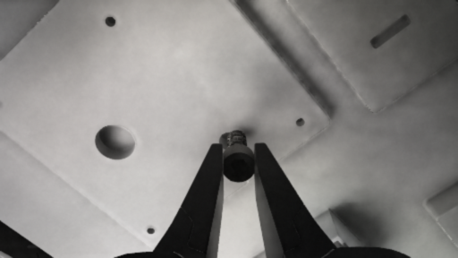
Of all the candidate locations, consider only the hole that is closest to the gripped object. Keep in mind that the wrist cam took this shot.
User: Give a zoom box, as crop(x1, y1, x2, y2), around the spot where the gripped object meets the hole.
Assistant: crop(210, 100, 310, 200)
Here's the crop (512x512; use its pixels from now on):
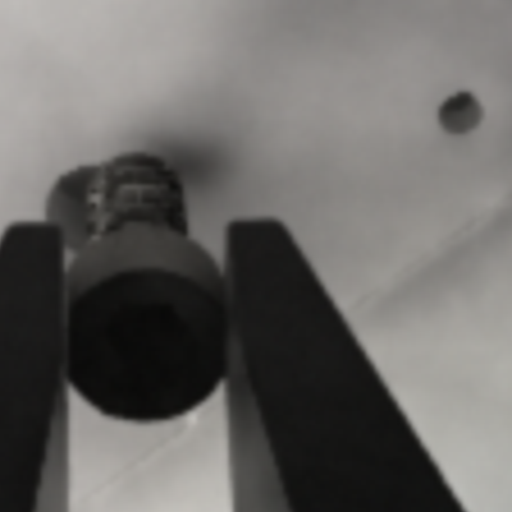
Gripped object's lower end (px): (134, 195)
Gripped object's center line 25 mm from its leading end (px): (144, 327)
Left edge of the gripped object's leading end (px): (86, 199)
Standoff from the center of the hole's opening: 2.0 mm
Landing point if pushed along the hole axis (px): (133, 183)
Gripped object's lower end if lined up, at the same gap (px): (99, 222)
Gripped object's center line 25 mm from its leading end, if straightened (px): (150, 360)

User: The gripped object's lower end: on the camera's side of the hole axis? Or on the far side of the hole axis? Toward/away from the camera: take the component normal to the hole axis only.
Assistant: Camera's side

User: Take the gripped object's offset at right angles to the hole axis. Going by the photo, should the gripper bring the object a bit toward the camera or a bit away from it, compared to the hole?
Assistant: A bit away from the camera, 2.3 mm.

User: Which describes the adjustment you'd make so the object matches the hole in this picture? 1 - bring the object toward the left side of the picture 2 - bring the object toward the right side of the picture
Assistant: 1

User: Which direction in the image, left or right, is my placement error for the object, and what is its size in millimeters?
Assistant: Right, 3.1 mm

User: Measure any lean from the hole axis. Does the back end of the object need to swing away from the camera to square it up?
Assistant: Yes

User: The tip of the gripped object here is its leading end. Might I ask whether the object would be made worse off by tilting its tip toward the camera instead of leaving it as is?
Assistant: No

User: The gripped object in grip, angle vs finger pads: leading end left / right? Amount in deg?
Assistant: 0.0°
